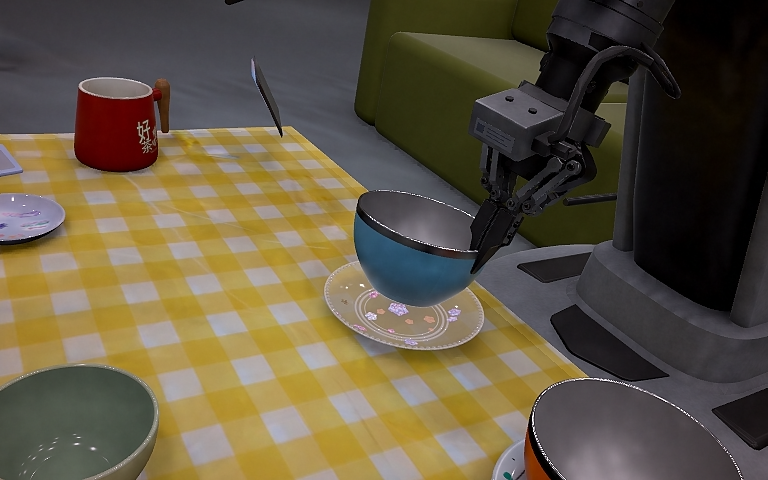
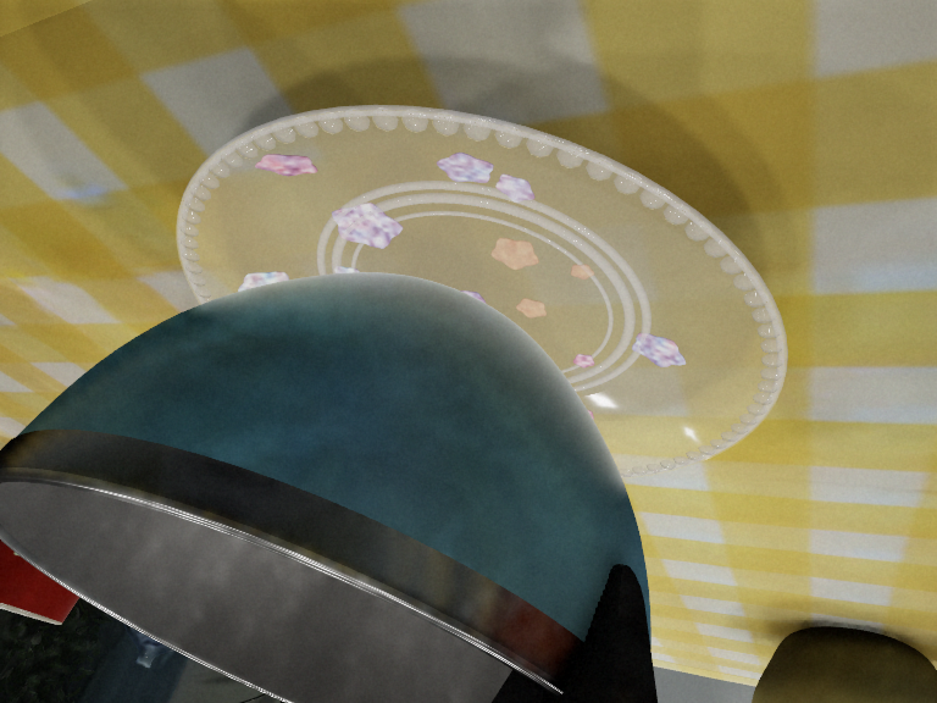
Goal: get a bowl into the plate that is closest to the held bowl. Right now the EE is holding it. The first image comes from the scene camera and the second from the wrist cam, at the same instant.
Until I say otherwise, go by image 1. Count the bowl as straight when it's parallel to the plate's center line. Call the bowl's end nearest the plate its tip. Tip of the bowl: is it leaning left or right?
Left.
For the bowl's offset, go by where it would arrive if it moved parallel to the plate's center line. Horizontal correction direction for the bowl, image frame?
right
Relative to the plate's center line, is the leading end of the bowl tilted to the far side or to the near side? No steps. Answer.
near side
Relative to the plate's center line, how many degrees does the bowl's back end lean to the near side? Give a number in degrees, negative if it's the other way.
-6
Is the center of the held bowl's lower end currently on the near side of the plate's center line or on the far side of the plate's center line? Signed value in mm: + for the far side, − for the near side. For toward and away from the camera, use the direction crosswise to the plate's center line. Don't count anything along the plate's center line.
6.3
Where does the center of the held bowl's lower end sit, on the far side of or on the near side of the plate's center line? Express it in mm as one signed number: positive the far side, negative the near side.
6.3
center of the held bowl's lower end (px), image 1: (404, 287)
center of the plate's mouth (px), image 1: (404, 298)
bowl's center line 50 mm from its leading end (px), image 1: (421, 237)
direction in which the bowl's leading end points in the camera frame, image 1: [-0.27, 0.89, 0.36]
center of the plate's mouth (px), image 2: (464, 355)
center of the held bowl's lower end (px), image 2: (430, 376)
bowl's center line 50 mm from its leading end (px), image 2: (341, 569)
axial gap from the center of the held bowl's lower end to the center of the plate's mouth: 7.4 mm
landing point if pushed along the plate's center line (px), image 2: (438, 350)
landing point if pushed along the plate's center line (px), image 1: (403, 294)
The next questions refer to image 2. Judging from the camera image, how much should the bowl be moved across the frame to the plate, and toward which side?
6.4 mm toward the right
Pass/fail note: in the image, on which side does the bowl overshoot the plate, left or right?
Left
